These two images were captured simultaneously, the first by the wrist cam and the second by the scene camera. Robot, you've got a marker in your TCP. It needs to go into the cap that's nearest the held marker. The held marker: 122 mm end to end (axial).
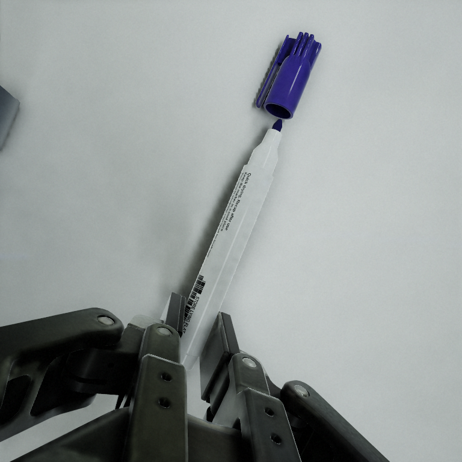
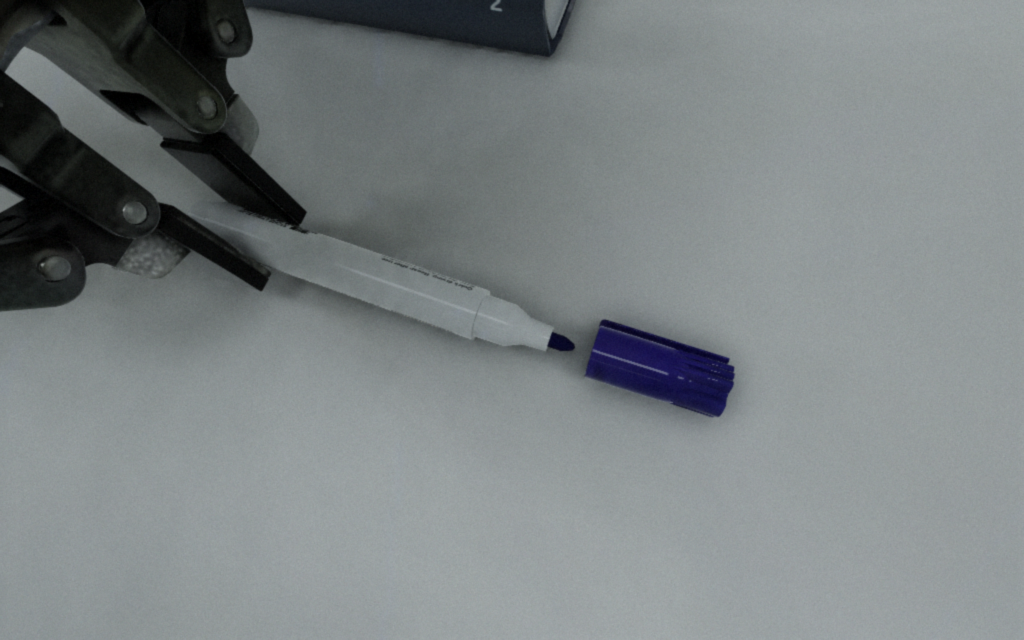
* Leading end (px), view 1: (280, 119)
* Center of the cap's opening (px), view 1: (278, 111)
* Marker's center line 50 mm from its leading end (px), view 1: (241, 214)
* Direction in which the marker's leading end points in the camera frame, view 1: [0.38, -0.92, 0.13]
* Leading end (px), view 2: (574, 347)
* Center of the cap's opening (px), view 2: (592, 351)
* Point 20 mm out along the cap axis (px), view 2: (527, 330)
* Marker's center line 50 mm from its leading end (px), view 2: (412, 291)
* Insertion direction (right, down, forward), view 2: [0.94, 0.29, -0.20]
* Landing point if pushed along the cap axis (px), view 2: (591, 353)
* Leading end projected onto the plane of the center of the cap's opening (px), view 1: (284, 110)
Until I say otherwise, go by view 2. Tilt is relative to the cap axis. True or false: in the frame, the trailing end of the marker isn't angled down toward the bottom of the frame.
True
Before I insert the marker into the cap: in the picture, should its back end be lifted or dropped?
Dropped
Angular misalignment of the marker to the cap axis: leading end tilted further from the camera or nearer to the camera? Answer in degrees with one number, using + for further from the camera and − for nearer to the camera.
5
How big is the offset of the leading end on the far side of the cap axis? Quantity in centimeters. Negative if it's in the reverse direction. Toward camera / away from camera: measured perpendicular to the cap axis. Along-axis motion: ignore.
-0.5
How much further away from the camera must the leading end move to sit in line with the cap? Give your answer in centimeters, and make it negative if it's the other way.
0.5
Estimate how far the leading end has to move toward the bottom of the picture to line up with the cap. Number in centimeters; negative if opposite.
-0.1
